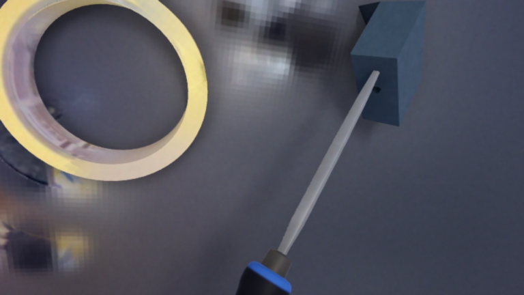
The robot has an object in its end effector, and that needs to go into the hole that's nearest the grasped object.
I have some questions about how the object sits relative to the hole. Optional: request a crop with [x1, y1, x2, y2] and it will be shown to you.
[290, 30, 440, 180]
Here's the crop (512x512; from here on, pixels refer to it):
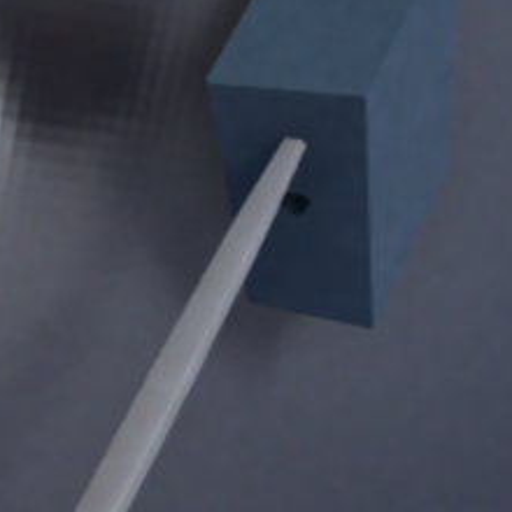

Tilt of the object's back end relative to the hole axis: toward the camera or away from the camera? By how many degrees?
0°

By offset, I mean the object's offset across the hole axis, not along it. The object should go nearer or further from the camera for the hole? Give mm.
Further, 17.9 mm.

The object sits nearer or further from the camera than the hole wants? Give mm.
Nearer, 17.9 mm.

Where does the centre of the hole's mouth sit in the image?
(293, 204)

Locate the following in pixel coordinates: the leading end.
(293, 145)

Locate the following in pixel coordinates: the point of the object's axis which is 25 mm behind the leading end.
(220, 283)

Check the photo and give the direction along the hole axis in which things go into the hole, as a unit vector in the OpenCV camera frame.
[0.50, -0.80, 0.32]

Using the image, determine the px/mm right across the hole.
6.6

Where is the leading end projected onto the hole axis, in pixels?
(281, 227)

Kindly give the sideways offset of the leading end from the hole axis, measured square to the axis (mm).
18.4 mm
